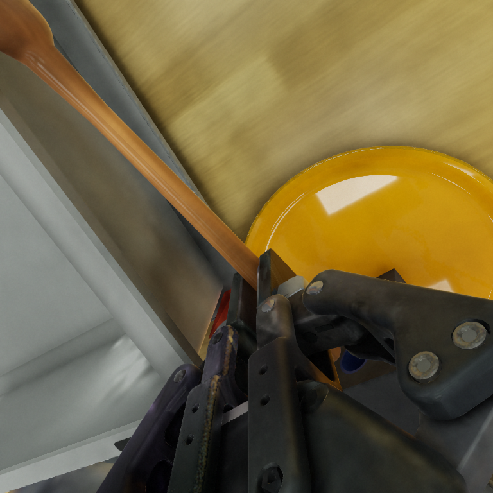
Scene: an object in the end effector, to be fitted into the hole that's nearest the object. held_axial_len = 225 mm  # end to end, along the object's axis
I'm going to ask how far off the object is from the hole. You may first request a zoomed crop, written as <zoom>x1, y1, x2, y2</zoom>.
<zoom>270, 320, 390, 440</zoom>
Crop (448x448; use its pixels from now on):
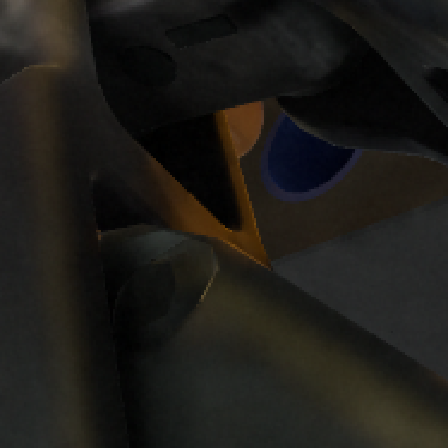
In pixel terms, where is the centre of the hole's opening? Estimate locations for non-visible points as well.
(315, 138)
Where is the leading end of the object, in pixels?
(244, 133)
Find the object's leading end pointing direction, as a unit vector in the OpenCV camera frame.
[0.65, 0.68, 0.34]
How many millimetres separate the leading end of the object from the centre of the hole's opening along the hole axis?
14.6 mm
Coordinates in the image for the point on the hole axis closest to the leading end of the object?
(251, 65)
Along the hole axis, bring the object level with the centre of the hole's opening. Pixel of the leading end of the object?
(313, 209)
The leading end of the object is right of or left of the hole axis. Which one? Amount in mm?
6.7 mm left
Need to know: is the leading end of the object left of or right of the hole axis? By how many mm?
6.7 mm left
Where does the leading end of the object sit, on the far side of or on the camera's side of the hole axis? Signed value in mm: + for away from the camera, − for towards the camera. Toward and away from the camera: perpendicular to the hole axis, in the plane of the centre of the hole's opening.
-11.8
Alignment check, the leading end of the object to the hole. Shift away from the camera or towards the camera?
Away
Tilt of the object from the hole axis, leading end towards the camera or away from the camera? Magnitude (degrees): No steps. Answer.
10° away
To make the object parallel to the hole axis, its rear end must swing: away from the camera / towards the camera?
Away
